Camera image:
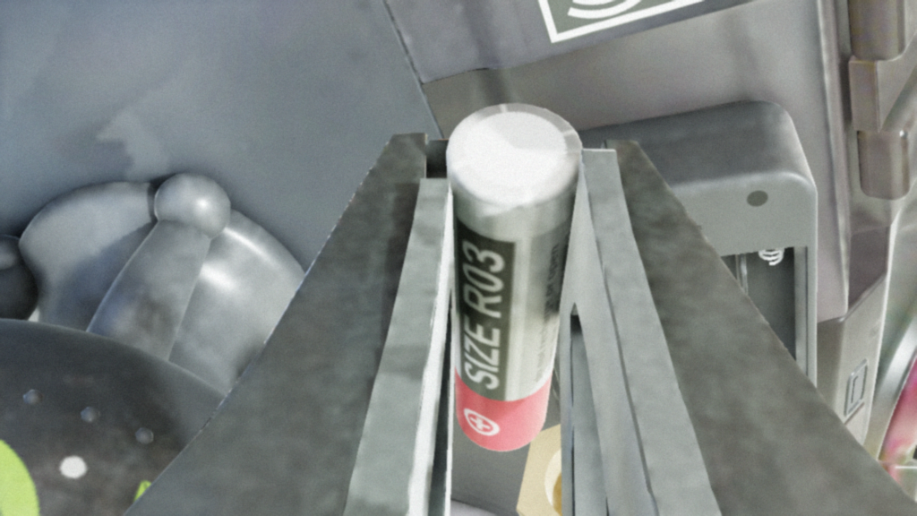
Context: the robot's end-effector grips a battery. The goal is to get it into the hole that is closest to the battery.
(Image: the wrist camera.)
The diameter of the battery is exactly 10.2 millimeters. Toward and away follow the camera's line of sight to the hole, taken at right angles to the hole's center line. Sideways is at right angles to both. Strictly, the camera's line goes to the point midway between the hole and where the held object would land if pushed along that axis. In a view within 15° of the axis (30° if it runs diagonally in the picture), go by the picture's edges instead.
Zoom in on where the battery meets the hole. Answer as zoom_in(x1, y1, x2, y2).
zoom_in(270, 36, 750, 516)
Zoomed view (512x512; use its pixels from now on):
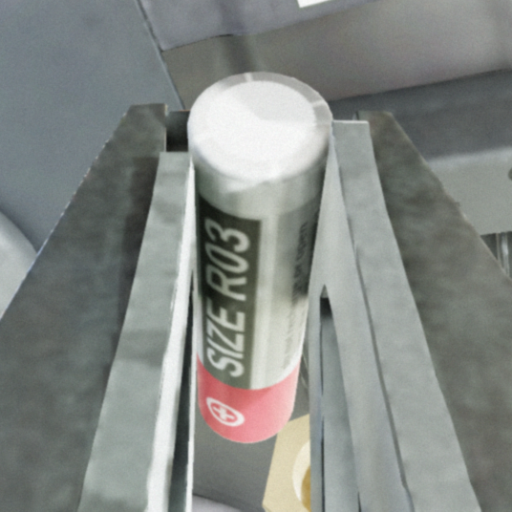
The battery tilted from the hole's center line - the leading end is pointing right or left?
Left
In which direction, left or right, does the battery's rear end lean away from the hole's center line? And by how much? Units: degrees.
14 degrees right
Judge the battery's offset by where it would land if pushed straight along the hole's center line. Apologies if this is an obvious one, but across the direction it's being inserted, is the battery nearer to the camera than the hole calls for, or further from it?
nearer
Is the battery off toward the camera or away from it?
toward
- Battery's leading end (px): (245, 405)
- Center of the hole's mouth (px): (341, 473)
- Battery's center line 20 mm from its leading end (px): (250, 307)
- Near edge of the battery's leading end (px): (263, 445)
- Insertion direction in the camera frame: [0.28, 0.56, 0.78]
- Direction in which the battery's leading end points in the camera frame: [0.02, 0.59, 0.81]
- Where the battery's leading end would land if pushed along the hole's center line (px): (304, 507)
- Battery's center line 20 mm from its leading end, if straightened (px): (192, 313)
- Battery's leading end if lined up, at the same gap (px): (292, 363)
